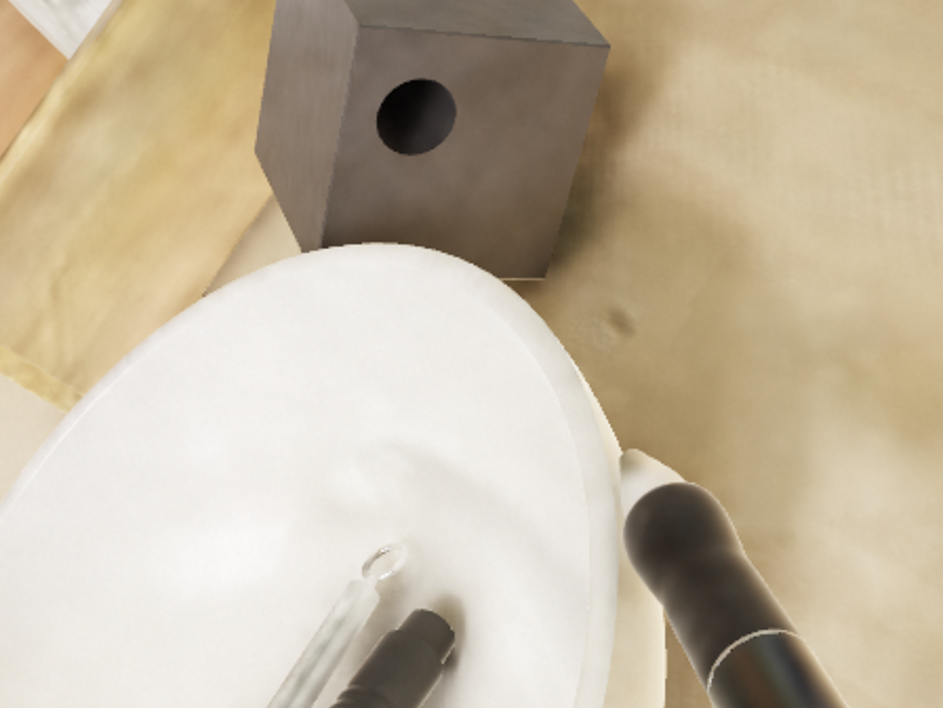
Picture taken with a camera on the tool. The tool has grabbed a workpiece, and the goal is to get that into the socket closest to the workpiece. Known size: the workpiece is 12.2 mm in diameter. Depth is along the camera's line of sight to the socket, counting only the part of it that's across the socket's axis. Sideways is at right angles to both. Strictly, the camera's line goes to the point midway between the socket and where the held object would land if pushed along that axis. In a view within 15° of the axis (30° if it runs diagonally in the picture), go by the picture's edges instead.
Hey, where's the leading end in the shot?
(630, 457)
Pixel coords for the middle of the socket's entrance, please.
(416, 117)
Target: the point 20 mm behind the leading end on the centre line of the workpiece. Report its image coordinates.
(681, 543)
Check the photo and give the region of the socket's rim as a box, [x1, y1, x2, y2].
[376, 79, 456, 154]
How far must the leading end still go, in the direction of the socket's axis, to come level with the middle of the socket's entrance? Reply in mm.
92.9 mm
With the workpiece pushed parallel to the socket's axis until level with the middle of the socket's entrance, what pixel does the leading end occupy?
(404, 97)
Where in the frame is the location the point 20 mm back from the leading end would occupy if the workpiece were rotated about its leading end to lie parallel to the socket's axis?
(698, 567)
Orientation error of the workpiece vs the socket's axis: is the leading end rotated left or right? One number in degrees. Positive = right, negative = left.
1
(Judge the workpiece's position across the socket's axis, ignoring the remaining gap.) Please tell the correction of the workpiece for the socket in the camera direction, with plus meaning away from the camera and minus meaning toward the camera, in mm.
+4.4 mm
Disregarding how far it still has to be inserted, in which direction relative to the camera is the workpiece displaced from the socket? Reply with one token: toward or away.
toward
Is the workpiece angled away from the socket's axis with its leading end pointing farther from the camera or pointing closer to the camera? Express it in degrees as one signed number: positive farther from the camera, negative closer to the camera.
13
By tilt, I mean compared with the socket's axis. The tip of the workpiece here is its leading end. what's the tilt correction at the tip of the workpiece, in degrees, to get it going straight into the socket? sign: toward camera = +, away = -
+13°
